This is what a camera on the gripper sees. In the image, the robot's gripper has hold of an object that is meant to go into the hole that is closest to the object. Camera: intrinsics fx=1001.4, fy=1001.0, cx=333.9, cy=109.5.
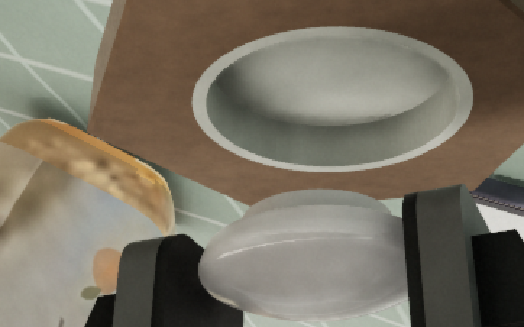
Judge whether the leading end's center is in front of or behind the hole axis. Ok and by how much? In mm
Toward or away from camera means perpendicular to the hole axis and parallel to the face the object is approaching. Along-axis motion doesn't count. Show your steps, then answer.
Leading end at (317, 221), hole at (332, 108)
Gap along the axis ≈ 15.9 mm
Pushed straight in, it lands at (315, 114)
Its miss has a component of 6.2 px away from the viewer
Scale that way ≈ 3.78 px/mm
Offset = 6.2 / 3.78 = 1.6 mm
So: behind, 1.6 mm
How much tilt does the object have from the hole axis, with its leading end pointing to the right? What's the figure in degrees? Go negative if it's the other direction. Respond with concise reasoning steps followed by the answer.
Leading end at (317, 221)
10 mm back along its center line: (318, 296)
If it were straight, that would be at (318, 296)
The difference has a component of 0.7 px to the right
At about 8.16 px/mm, that's 0.7 / 8.16 = 0.1 mm
Its back end leans asin(0.1 / 10) = 1° that way, so its leading end points to the left
So: -1
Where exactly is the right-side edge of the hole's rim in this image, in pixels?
(459, 105)
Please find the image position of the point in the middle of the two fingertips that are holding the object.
(314, 290)
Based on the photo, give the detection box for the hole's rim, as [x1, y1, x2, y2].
[205, 35, 459, 166]
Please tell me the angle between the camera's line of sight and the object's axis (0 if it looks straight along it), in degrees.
66°
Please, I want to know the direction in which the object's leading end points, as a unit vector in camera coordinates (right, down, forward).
[-0.03, -0.86, 0.50]
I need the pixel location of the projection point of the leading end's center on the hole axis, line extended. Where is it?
(335, 215)
